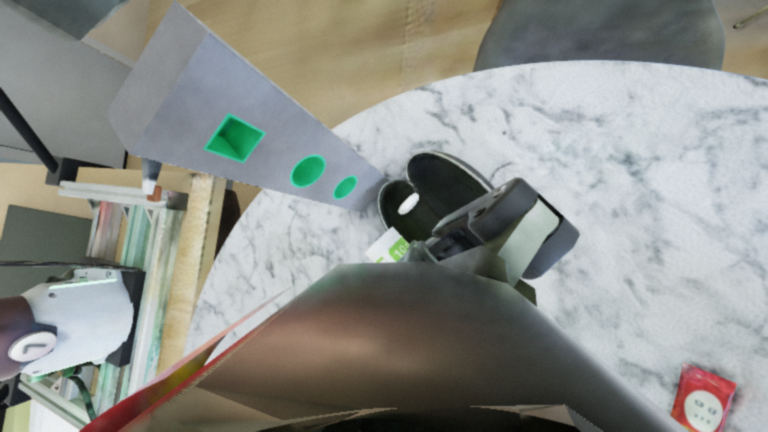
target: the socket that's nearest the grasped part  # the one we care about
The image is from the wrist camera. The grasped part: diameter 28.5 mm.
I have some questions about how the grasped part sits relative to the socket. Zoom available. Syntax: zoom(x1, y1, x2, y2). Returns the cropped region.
zoom(270, 100, 430, 260)
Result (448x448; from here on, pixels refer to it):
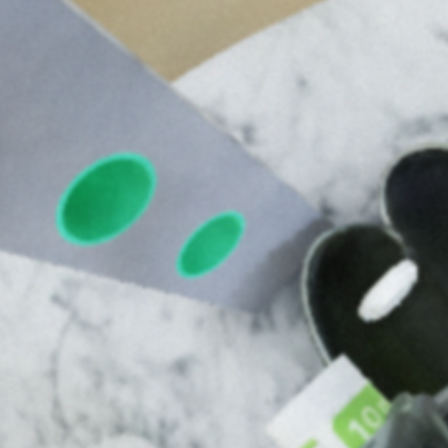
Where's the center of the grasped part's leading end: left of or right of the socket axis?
right
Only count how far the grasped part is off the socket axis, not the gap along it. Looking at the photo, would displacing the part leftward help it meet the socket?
Yes
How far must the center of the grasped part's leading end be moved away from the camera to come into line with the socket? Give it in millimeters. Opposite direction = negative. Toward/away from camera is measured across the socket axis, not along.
-2
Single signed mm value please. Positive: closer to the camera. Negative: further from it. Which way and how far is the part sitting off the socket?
-2
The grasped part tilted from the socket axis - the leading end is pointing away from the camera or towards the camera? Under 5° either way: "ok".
towards
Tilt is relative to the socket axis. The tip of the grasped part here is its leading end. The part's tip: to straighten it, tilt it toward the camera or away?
Away, by 12°.
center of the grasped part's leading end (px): (303, 391)
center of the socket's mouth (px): (108, 201)
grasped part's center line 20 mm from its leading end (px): (356, 446)
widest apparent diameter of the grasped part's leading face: 107 px
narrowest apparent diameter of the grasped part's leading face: 3 px
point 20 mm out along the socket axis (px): (149, 243)
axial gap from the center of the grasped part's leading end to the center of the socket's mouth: 83 mm
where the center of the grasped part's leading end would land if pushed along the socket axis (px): (119, 197)
